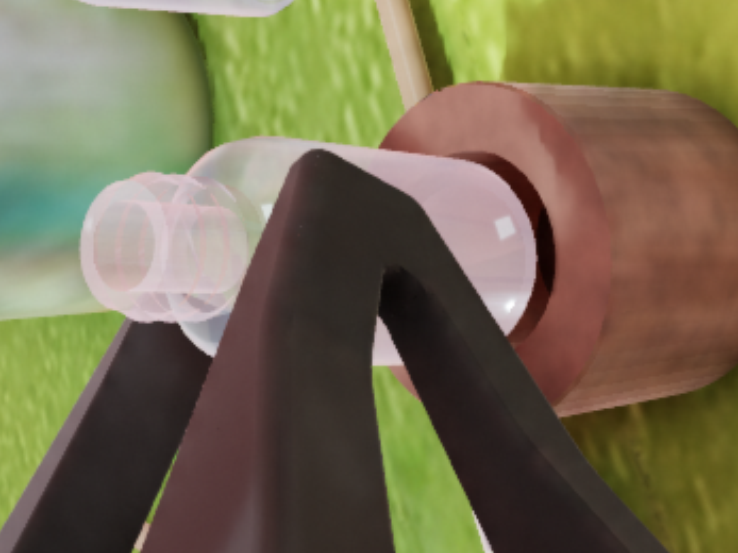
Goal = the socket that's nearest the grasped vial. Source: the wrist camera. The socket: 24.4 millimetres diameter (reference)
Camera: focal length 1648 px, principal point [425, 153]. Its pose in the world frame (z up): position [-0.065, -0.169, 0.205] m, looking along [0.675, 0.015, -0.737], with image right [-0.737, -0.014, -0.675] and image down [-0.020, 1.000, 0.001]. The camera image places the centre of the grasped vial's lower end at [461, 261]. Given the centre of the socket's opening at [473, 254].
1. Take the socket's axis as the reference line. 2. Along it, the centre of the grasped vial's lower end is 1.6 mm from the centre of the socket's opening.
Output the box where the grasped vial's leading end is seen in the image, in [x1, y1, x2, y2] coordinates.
[387, 164, 541, 357]

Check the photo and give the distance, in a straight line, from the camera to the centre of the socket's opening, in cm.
19.3 cm

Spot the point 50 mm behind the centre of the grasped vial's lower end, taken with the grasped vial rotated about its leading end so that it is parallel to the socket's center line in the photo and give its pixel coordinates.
[110, 287]

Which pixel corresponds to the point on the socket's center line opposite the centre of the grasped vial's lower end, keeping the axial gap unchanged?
[463, 255]

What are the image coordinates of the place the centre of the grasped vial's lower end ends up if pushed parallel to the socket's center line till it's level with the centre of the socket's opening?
[470, 260]

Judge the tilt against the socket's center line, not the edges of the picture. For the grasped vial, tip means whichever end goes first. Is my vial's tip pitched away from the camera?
Yes.

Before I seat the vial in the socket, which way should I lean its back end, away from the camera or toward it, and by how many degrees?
Away from the camera, by 5 degrees.

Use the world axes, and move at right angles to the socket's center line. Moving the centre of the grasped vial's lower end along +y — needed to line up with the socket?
no

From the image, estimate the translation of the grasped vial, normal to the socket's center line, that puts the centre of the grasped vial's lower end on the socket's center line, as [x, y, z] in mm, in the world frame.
[-0.3, -0.7, 0.0]

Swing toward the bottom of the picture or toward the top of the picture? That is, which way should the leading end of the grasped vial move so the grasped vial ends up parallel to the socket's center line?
up

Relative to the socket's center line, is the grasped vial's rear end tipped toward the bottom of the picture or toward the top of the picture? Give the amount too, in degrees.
up, 4°

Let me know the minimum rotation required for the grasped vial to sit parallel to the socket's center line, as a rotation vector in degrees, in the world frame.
[-5, 4, 0]

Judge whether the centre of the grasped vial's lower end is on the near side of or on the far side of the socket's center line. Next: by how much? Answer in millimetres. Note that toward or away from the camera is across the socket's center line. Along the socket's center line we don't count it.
far side, 0.4 mm
